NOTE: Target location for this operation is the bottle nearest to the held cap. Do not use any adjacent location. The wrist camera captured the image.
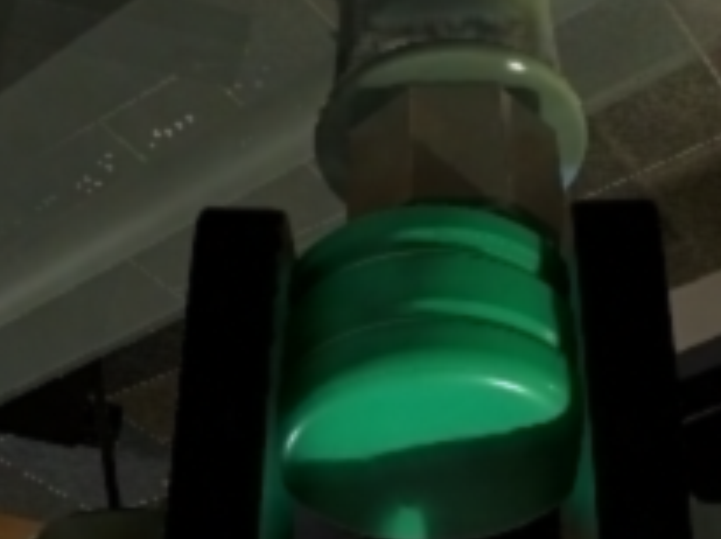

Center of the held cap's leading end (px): (429, 309)
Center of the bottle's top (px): (456, 269)
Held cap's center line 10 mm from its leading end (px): (431, 401)
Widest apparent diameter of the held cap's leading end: 298 px
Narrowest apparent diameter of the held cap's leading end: 196 px
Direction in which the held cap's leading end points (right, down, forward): [0.01, -0.62, 0.78]
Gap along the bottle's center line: 4.1 mm
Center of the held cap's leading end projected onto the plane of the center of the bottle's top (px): (428, 272)
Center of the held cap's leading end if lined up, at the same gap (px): (458, 306)
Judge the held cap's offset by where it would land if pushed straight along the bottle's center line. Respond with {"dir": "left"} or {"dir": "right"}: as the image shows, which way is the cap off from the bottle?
{"dir": "left"}
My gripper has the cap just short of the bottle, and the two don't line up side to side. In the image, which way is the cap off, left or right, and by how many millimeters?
Left, 2.5 mm
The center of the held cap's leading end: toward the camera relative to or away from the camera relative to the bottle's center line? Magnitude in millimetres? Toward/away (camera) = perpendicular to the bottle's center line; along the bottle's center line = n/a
0.3 mm away
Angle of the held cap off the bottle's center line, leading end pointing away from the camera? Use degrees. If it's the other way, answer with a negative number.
5
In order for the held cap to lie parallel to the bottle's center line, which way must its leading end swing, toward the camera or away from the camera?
Toward
